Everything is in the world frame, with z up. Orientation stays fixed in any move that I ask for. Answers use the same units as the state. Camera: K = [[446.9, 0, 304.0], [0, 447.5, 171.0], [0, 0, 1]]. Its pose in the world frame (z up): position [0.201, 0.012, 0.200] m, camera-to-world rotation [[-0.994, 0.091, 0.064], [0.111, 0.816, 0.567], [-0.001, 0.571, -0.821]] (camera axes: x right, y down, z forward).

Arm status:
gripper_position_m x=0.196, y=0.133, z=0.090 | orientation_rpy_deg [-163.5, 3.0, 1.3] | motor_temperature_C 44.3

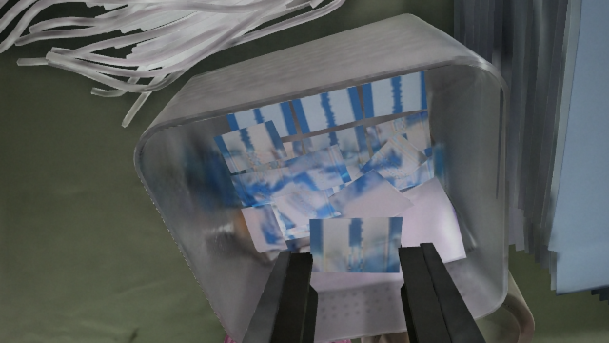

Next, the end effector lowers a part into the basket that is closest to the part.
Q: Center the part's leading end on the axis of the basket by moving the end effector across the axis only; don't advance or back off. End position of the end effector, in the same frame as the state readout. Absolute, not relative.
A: x=0.201, y=0.151, z=0.090
